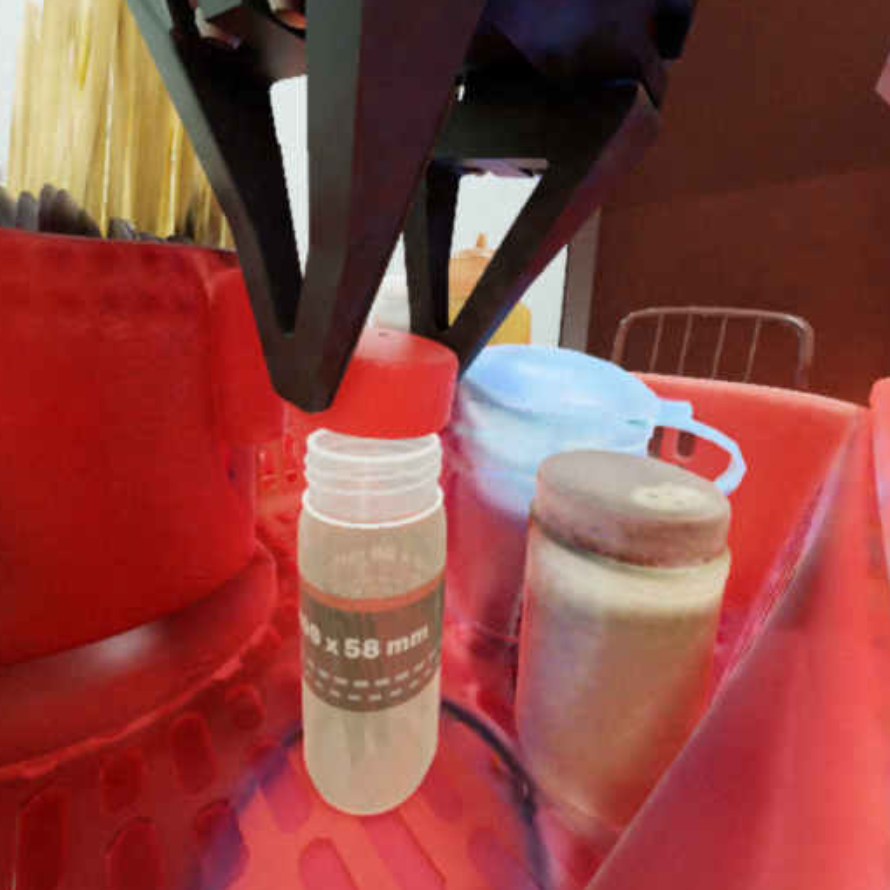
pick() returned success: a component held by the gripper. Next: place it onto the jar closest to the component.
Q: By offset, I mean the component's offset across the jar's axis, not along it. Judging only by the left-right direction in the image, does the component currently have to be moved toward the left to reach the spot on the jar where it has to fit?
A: No
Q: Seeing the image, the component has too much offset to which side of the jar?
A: The left
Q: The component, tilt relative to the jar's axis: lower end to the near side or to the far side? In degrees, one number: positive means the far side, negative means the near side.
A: 9
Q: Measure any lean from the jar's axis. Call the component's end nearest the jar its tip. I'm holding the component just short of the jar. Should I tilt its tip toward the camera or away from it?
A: Toward the camera.
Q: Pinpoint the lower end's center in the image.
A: x=369, y=403
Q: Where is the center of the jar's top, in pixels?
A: x=374, y=436
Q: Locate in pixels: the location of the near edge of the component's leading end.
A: x=366, y=438
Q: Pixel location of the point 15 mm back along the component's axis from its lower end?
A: x=377, y=348
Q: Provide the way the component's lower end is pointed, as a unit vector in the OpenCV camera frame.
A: [-0.18, 0.93, 0.31]
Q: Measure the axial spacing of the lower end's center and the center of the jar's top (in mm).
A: 8.4 mm
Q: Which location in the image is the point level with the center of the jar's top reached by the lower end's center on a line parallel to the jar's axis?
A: x=369, y=434
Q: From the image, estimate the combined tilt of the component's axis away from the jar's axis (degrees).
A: 11 degrees
